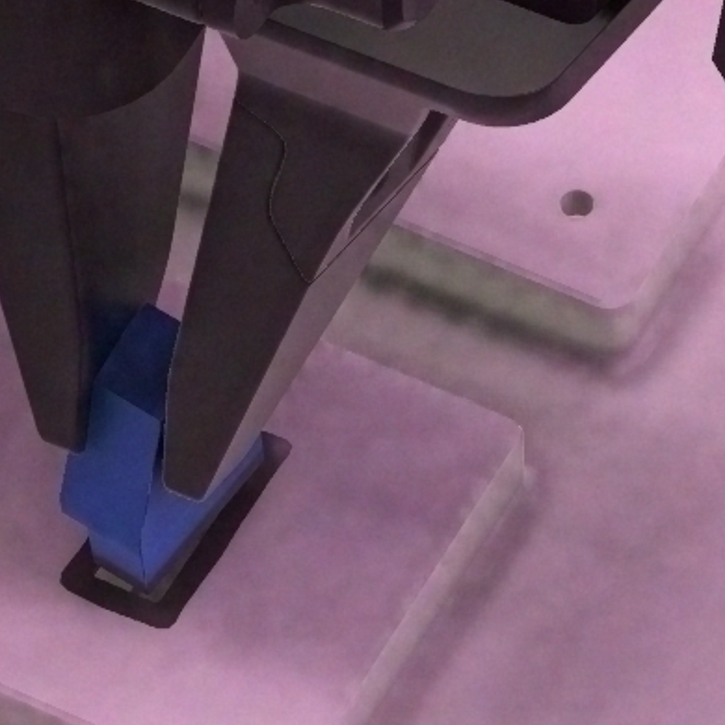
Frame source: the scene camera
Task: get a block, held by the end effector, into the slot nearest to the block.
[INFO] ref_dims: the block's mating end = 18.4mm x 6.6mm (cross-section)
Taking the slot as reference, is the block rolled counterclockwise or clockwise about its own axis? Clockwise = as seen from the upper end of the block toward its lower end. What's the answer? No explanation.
clockwise

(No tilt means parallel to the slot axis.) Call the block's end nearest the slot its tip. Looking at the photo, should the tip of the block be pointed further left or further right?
It should be pointed further left.

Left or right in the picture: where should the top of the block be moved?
Right

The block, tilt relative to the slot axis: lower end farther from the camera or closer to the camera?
farther

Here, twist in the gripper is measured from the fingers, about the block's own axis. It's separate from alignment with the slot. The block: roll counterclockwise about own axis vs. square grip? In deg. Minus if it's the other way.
-10

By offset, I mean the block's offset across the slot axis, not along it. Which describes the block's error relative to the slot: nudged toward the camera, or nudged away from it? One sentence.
It's nudged toward the camera.

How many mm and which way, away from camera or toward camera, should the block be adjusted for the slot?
0.8 mm away from the camera.
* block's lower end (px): (179, 510)
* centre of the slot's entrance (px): (174, 514)
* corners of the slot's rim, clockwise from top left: (190, 425), (258, 454), (158, 605), (89, 575)
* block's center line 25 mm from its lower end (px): (155, 366)
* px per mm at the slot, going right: 10.6
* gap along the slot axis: 1.7 mm
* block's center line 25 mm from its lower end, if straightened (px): (163, 353)
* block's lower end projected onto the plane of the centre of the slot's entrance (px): (180, 520)
